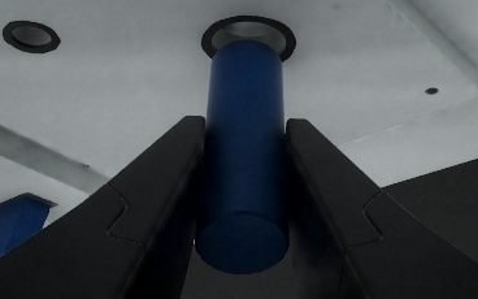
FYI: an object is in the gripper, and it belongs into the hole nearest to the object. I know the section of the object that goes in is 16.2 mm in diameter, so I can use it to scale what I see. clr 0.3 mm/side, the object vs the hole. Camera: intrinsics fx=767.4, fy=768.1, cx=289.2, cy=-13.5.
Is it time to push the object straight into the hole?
Not yet. Swing the object's tail end 20° away from the camera, pivoting on its leading end. Then push it straight in.
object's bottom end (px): (246, 67)
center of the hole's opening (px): (248, 43)
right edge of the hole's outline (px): (286, 44)
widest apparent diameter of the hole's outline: 75 px
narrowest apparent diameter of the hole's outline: 42 px
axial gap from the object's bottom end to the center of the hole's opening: 6.4 mm
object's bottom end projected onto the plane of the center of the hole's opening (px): (247, 43)
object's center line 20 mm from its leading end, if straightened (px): (244, 148)
